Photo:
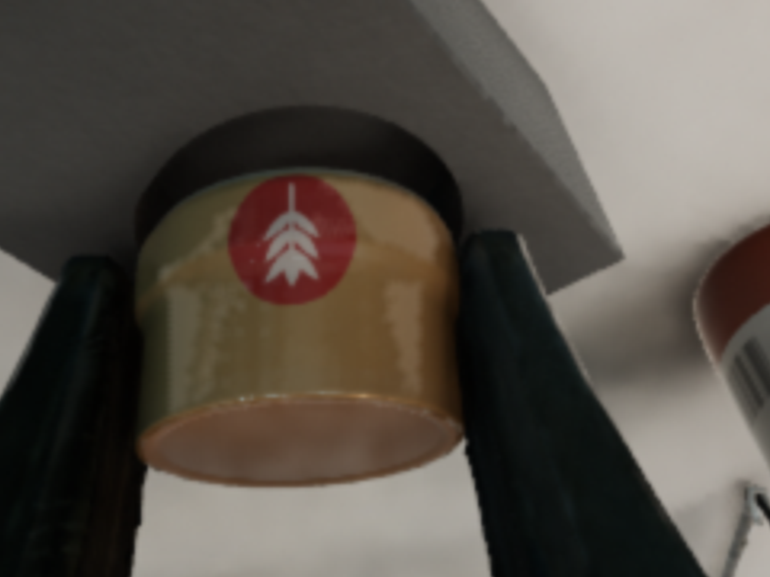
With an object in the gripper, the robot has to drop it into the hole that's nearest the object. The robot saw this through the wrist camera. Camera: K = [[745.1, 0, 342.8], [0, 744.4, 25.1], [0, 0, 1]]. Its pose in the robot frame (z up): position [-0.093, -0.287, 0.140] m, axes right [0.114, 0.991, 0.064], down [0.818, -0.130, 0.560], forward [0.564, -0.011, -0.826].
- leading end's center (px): [299, 248]
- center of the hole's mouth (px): [302, 232]
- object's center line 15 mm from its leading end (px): [301, 382]
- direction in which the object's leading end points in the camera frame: [-0.05, -0.72, 0.69]
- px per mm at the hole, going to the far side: 5.4
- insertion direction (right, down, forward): [-0.06, -0.56, 0.83]
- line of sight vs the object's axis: 63°
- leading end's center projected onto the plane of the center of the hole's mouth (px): [299, 223]
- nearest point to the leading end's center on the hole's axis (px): [302, 257]
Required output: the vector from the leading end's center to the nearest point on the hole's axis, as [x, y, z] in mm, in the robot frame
[1.7, 0.1, 0.0]
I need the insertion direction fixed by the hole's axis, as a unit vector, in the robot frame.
[0.00, 0.00, -1.00]
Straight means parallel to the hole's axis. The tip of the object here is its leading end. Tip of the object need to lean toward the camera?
No
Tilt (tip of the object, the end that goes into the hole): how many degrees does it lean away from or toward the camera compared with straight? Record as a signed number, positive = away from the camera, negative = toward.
-12°
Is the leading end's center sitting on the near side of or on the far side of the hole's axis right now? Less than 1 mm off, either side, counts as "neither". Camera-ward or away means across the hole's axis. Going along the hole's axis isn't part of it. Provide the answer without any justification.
near side
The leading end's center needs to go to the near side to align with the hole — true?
no
